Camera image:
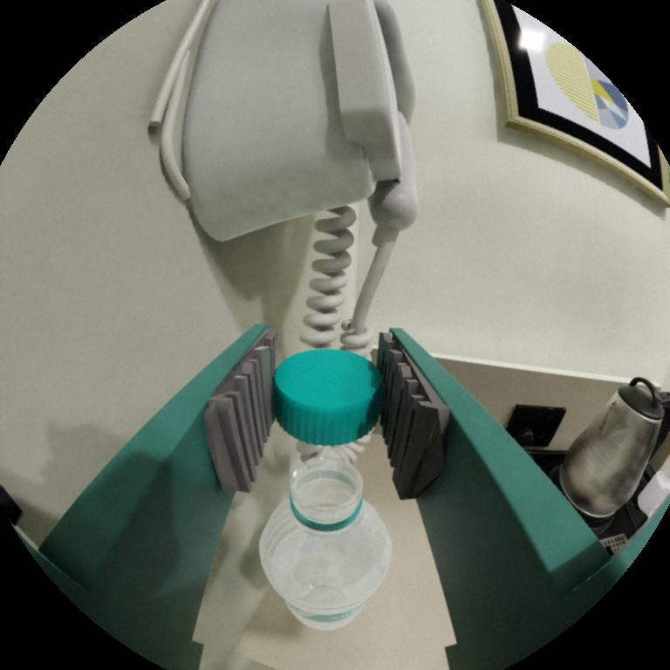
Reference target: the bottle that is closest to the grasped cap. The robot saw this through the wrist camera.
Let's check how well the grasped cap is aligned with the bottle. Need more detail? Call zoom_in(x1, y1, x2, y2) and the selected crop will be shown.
zoom_in(190, 340, 440, 590)
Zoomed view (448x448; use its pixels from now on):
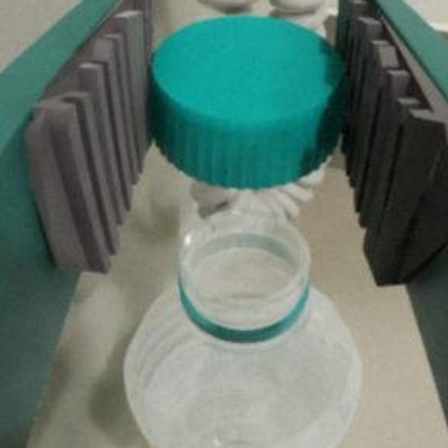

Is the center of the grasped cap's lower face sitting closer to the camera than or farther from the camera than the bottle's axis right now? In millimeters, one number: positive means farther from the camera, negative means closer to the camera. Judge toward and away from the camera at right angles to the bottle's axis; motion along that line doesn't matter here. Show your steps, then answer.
Bottom at [245, 119], bottle at [244, 252]
Gap along the axis ≈ 35.9 mm
Pushed straight on, it lands at [244, 250]
Its miss has a component of 2.1 px farther from the camera
Scale that way ≈ 3.54 px/mm
Offset = 2.1 / 3.54 = 0.6 mm
Answer: +0.6

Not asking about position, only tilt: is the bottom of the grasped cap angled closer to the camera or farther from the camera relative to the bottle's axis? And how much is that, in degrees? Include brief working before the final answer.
If it were straight, the grasped cap would be seen about 54° from end-on
It's seen about 50° from end-on
Its back end leans 54 - 50 = 4° closer to the camera, so its bottom points farther from the camera
Answer: 4° farther
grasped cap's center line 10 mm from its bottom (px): [247, 70]
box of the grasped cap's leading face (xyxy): [150, 66, 340, 190]
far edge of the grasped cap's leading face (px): [247, 66]
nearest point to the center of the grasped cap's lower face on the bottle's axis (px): [246, 121]
